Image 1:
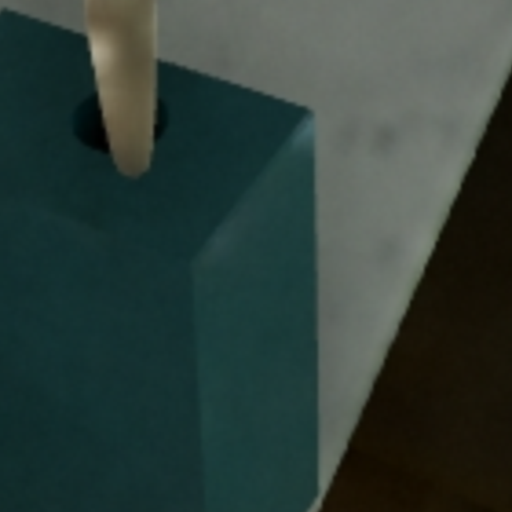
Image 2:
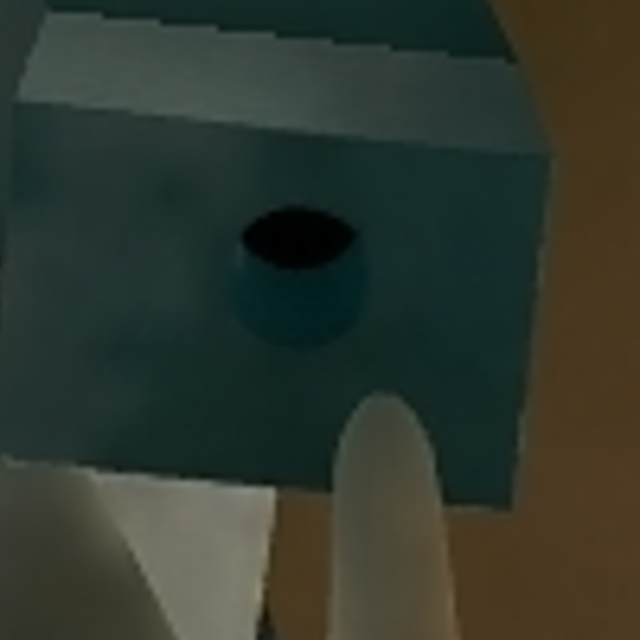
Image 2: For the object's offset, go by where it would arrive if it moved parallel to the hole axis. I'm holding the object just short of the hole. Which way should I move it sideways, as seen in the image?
Left.

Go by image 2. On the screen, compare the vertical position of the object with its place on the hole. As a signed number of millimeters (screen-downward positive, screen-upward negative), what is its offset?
+7 mm

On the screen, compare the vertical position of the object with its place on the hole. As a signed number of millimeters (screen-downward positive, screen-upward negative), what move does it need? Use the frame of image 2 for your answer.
-7 mm

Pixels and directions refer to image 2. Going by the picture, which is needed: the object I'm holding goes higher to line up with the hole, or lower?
higher
